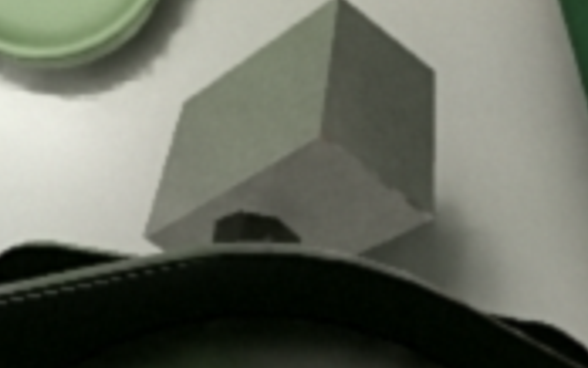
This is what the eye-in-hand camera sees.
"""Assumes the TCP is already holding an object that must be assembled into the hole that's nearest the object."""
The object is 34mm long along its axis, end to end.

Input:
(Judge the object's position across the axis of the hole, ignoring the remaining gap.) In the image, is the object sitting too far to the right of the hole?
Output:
Yes

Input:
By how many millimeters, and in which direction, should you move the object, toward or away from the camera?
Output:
3.3 mm away from the camera

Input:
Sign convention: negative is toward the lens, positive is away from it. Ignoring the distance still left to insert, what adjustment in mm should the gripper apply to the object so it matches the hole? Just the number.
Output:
3.3

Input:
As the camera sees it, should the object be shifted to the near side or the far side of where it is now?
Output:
the far side
